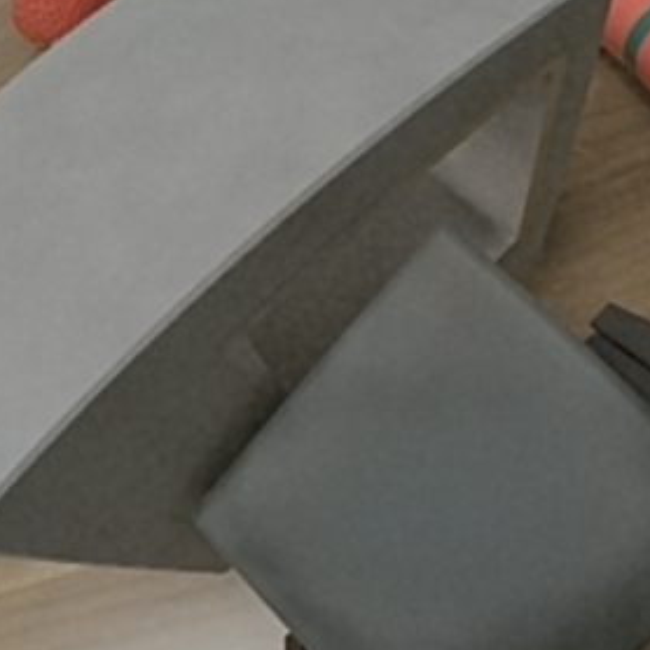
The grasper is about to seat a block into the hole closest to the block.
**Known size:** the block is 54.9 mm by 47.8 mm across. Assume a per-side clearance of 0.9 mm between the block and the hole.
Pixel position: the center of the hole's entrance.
(421, 271)
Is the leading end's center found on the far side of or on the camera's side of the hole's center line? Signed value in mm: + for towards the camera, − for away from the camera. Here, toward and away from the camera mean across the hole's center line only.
-7
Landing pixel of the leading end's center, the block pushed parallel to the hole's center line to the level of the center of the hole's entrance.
(349, 372)
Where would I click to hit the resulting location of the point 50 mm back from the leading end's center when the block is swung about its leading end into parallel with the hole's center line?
(583, 593)
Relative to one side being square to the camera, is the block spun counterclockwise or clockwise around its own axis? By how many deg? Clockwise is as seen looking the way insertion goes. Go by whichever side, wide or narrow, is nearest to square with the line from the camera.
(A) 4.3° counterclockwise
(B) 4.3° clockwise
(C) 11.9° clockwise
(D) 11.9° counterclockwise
D
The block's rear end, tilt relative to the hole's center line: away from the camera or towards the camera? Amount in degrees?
Away, 1.1°
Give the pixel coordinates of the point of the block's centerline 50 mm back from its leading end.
(577, 598)
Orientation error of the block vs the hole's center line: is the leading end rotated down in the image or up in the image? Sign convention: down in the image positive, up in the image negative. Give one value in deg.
-1.4
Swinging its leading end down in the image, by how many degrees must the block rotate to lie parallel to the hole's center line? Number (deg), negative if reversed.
1.4
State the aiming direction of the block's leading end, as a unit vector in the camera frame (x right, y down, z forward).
[-0.69, -0.68, 0.25]
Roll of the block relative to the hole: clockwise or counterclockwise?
Counterclockwise
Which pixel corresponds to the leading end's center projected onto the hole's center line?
(434, 282)
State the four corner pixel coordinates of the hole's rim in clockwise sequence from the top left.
(244, 335), (554, 66), (516, 240), (317, 434)
